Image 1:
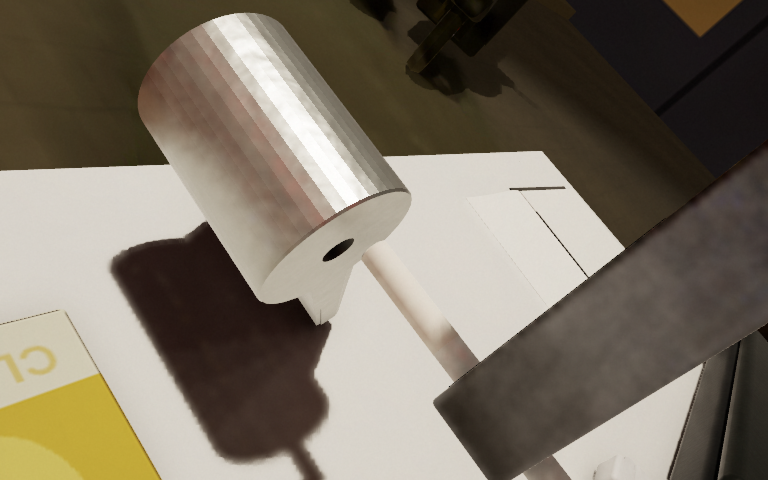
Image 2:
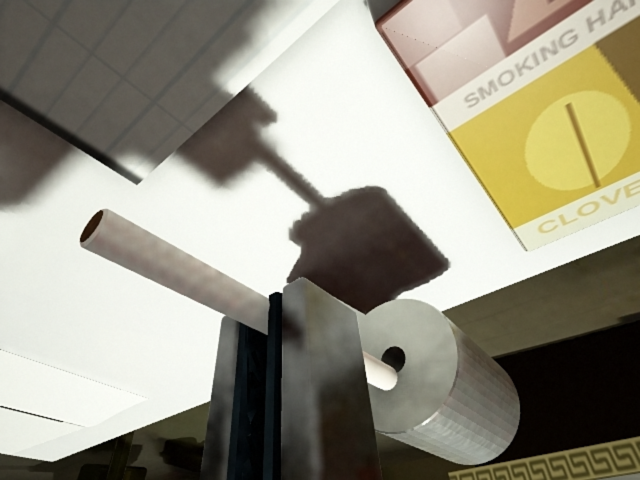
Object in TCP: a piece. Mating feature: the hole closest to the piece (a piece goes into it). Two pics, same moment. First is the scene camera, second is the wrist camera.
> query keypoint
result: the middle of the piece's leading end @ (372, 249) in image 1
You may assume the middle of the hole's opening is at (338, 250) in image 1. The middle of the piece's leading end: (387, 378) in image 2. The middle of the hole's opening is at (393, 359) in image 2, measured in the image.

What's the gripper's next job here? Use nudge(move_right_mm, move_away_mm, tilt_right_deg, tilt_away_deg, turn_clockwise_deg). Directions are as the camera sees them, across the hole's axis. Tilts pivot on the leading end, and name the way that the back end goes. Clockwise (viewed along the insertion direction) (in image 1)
nudge(-6.3, 4.3, -2, 2, 0)
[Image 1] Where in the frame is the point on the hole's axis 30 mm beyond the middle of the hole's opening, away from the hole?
(415, 359)
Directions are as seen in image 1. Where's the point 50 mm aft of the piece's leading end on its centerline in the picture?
(521, 442)
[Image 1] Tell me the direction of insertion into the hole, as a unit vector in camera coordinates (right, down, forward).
[-0.57, -0.78, 0.24]
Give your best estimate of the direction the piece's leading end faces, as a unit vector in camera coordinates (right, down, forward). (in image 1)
[-0.59, -0.76, 0.27]
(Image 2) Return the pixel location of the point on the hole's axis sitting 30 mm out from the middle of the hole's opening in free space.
(335, 323)
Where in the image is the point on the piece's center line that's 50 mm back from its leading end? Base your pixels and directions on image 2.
(267, 317)
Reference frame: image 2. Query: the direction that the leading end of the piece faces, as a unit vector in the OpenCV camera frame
[0.61, 0.48, 0.63]
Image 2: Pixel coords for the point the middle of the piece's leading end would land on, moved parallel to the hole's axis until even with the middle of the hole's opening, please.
(397, 384)
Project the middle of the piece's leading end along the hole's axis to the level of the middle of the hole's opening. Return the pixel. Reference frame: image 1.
(358, 229)
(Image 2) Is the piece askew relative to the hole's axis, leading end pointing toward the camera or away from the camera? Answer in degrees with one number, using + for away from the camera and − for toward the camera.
2
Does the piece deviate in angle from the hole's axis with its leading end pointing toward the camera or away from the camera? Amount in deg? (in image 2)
Away, 2°
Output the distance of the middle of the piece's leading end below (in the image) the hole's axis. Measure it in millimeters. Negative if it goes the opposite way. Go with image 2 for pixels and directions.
5.5
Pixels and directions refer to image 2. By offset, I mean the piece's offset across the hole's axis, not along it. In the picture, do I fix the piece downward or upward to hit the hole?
Fix it upward in the picture.
